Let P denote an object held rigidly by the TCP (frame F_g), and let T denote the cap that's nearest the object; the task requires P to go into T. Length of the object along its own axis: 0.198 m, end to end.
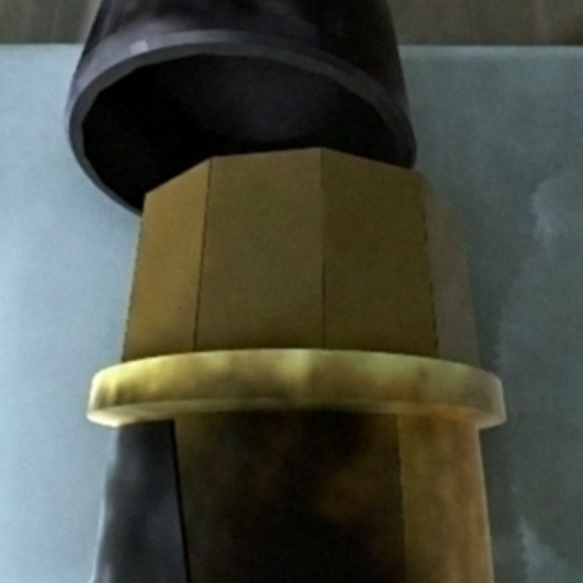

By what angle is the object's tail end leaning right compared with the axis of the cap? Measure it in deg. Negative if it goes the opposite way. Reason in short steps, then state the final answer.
Leading end at (299, 244)
30 mm back along its center line: (297, 459)
If it were straight, that would be at (294, 459)
The difference has a component of 2.5 px right
At about 7.9 px/mm, that's 2.5 / 7.9 = 0.3 mm
Its tail end leans asin(0.3 / 30) = 1° that way, so its leading end points left
Final answer: 1

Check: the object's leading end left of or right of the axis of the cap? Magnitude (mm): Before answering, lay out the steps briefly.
Leading end at (299, 244), cap at (246, 175)
Gap along the axis ≈ 11.7 mm
Pushed straight in, it lands at (300, 176)
Its miss has a component of 54.2 px right
Scale that way ≈ 6.42 px/mm
Offset = 54.2 / 6.42 = 8.4 mm
Final answer: right, 8.4 mm

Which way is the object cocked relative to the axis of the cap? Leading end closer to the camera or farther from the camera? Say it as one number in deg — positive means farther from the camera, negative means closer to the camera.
1

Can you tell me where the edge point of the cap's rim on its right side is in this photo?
(395, 184)

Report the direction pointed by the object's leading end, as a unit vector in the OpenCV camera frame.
[0.01, -0.93, 0.36]

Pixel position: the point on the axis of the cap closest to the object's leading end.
(241, 243)
